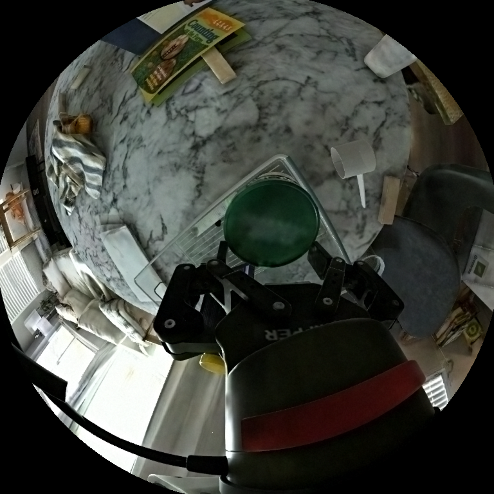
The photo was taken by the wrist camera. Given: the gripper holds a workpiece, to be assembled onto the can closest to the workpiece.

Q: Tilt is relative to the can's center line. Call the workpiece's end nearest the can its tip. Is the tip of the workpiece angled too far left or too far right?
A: Too far left

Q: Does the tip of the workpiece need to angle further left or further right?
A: Further right

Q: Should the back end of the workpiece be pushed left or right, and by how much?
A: Left, 12.7°

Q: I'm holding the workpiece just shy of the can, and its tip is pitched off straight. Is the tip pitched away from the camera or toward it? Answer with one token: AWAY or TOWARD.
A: TOWARD

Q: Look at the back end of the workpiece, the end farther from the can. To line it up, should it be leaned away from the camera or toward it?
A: Toward it
